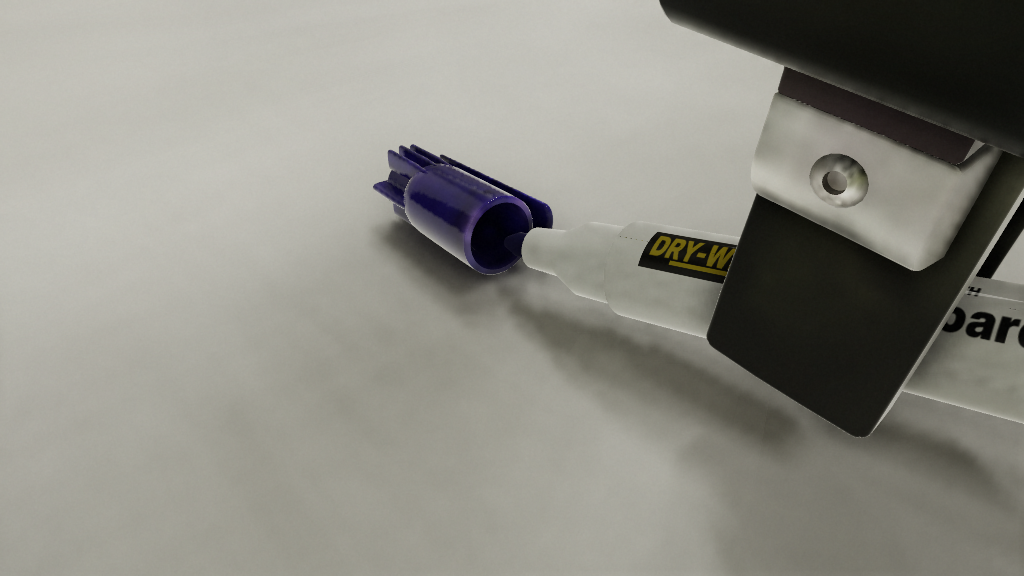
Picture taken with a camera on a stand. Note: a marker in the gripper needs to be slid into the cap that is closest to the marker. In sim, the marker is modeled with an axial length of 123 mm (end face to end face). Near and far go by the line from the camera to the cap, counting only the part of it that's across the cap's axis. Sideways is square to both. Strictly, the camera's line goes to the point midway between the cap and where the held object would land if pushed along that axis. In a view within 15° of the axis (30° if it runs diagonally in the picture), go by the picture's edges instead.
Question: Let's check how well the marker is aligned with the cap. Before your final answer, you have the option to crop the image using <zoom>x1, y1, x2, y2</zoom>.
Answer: <zoom>410, 150, 620, 360</zoom>
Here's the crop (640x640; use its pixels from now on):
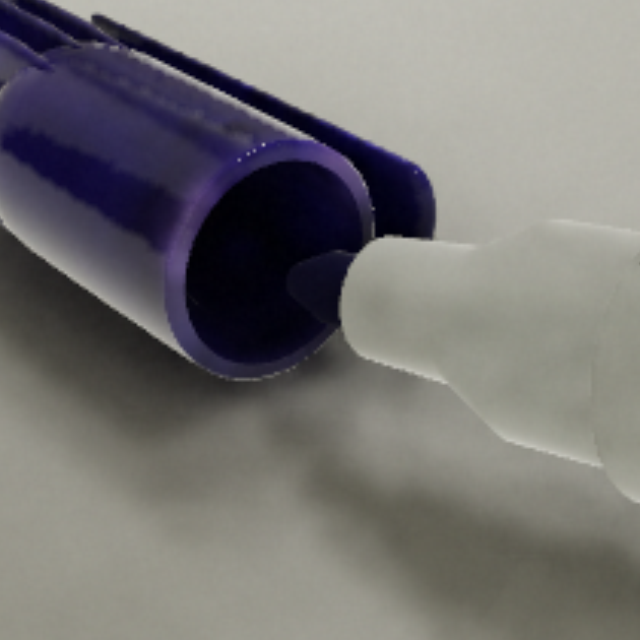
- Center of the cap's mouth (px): (275, 263)
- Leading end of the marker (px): (292, 278)
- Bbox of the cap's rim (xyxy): [184, 159, 360, 364]
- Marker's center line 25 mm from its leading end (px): (626, 350)
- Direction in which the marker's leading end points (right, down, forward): [-0.71, -0.19, 0.68]
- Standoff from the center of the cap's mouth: 2.3 mm
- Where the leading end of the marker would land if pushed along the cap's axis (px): (270, 265)

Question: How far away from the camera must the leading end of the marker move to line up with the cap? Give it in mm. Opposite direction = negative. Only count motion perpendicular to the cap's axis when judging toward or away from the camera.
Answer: +0.3

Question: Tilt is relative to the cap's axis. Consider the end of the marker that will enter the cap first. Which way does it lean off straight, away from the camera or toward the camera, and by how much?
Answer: Toward the camera, 2.5°

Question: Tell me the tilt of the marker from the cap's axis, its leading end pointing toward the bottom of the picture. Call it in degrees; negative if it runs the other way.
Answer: +13.0

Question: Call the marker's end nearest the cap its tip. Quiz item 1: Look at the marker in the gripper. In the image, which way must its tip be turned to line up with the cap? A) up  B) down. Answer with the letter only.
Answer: A
